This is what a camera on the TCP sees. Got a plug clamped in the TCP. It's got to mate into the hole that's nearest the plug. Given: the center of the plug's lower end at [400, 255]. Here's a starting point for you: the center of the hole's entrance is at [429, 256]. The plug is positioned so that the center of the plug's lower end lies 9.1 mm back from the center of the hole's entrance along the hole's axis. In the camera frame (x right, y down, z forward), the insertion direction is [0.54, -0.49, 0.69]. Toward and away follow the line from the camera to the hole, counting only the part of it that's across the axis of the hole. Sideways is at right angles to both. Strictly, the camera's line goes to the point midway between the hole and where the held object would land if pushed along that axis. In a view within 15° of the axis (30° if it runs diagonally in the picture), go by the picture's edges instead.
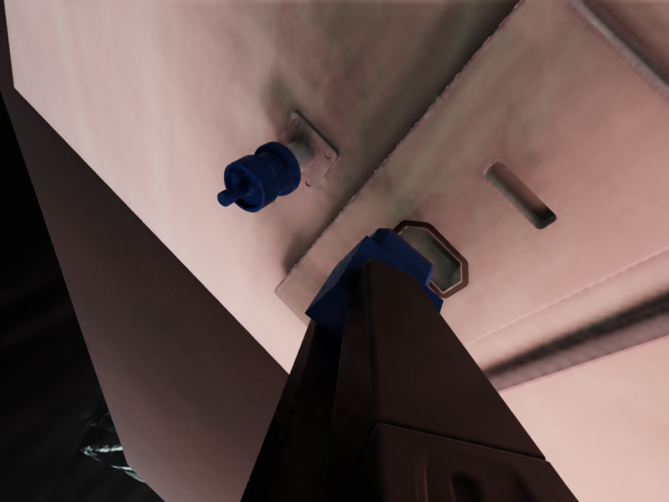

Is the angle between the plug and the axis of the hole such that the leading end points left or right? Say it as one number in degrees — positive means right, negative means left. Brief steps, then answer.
Leading end at [400, 255]
10 mm back along its center line: [388, 281]
If it were straight, that would be at [381, 278]
The difference has a component of 7.5 px right
At about 4.68 px/mm, that's 7.5 / 4.68 = 1.6 mm
Its tail end leans asin(1.6 / 10) = 9° that way, so its leading end points left
Final answer: -9
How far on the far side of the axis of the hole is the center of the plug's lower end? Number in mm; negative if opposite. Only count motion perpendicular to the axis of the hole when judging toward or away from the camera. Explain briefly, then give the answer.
Leading end at [400, 255], hole at [429, 256]
Gap along the axis ≈ 9.1 mm
Pushed straight in, it lands at [416, 237]
Its miss has a component of 7.4 px towards the camera
Scale that way ≈ 3.2 px/mm
Offset = 7.4 / 3.2 = 2.3 mm
Final answer: -2.3
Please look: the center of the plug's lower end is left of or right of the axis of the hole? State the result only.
Left
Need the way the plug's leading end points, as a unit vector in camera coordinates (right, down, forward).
[0.39, -0.55, 0.74]
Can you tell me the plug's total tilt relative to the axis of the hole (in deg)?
10°
